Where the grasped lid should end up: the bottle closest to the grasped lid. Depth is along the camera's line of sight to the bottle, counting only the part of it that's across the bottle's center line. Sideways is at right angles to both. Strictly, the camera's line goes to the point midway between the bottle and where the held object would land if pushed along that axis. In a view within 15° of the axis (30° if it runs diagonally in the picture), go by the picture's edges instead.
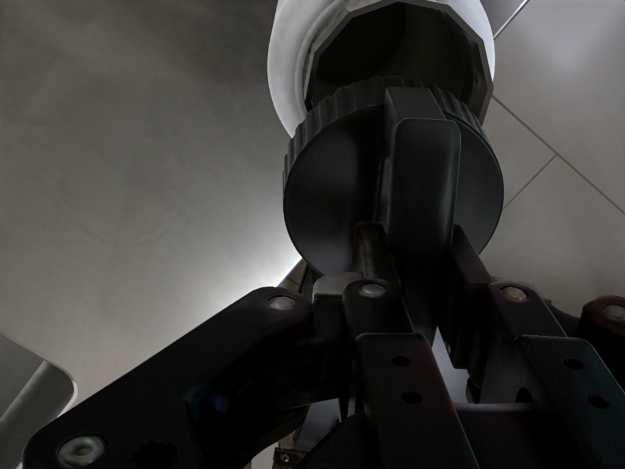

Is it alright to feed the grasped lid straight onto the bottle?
No. Tilt the grasped lid's rear end 5° to the right and 6° nearer to the camera, pivoting on its leading end. Move the grasped lid 17 mm to the right and 19 mm nearer to the camera. Then push it straight on.
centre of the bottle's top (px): (399, 96)
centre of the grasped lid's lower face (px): (385, 176)
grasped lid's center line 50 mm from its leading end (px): (405, 262)
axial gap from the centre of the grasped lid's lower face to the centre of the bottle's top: 8 mm
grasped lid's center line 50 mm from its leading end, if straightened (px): (412, 239)
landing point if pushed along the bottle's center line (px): (382, 168)
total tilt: 8°
